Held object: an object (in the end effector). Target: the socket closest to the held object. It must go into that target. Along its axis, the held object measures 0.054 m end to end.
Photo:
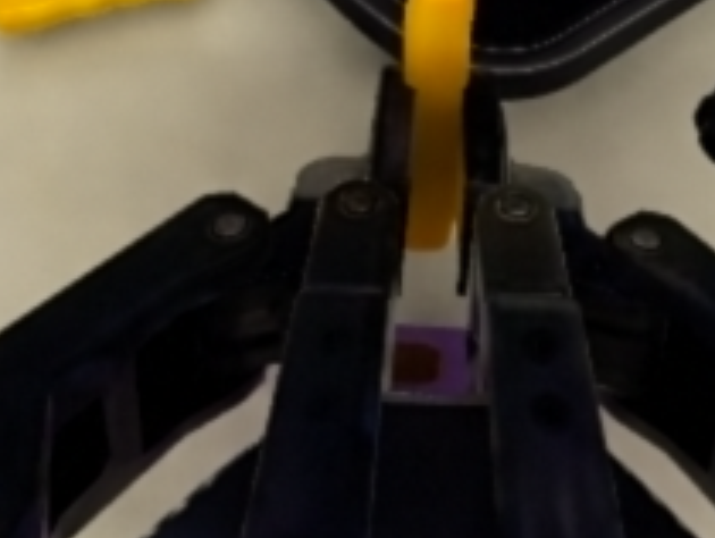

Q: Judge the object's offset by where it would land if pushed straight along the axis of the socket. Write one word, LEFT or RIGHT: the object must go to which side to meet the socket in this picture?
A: LEFT
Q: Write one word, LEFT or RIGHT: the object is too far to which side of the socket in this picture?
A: RIGHT
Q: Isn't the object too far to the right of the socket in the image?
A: Yes
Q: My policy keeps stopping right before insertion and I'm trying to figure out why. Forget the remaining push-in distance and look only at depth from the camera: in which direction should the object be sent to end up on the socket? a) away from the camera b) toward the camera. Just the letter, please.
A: b
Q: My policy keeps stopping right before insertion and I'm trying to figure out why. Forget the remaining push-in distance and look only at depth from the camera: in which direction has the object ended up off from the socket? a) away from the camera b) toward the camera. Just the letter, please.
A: a
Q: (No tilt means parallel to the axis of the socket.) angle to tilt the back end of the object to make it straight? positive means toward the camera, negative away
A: -12°
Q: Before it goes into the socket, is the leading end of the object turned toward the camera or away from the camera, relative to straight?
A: away
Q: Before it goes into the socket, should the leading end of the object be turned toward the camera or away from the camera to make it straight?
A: toward
